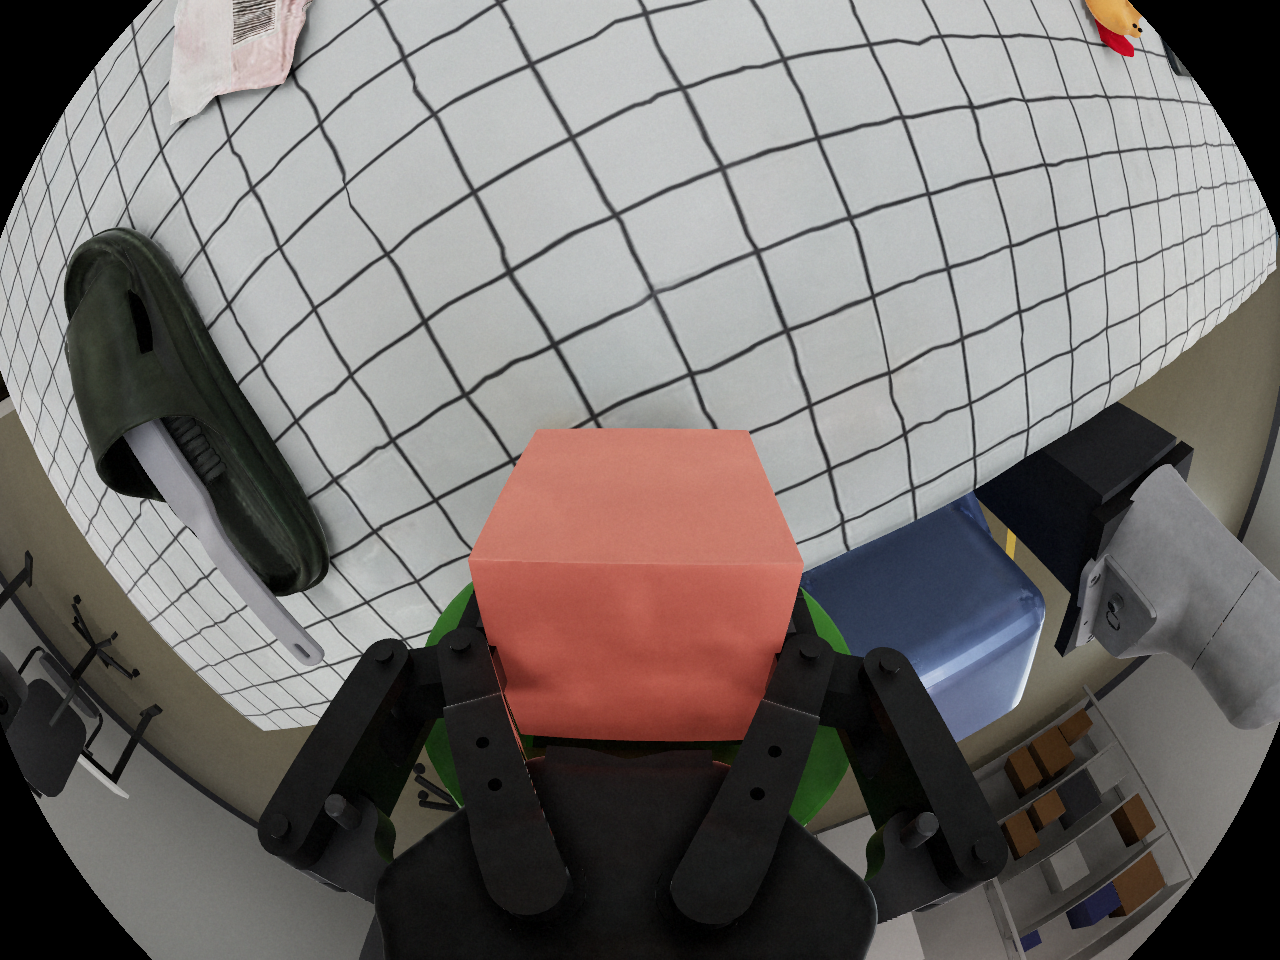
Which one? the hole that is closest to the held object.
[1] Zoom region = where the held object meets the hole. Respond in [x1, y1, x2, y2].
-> [320, 430, 830, 940]
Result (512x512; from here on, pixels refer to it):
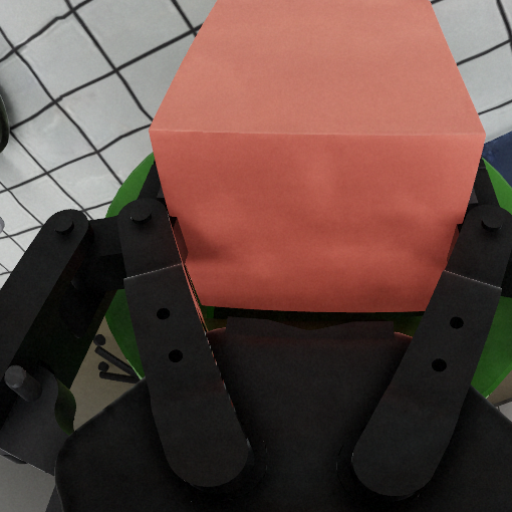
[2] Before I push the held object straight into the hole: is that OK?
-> Not yet. Swing the held object's back end 3 degrees right, pivoting on its leading end. Turn it 4 degrees counterclockwise, as seen from its back end. Then push it straight in.
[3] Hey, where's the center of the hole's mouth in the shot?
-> x=323, y=228
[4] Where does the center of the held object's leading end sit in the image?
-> x=319, y=226
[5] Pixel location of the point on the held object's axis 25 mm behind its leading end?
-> x=319, y=174
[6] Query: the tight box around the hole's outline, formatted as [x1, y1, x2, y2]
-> [205, 155, 448, 318]
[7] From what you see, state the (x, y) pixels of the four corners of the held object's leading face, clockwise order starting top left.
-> x=237, y=156, x=408, y=159, x=432, y=311, x=201, y=306
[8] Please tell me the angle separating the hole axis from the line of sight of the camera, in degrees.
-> 40 degrees
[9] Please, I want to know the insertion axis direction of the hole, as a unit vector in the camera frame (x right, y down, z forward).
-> [-0.05, 0.87, 0.48]
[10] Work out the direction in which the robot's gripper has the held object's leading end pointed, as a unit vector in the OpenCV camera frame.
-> [0.01, 0.88, 0.48]
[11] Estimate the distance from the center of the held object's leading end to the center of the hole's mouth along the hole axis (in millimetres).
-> 2.1 mm
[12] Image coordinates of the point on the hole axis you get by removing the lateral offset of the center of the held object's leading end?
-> x=323, y=224
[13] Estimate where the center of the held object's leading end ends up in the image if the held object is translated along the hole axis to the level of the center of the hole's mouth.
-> x=319, y=230
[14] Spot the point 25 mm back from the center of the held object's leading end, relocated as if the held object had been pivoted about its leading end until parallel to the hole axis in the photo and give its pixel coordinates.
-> x=323, y=174
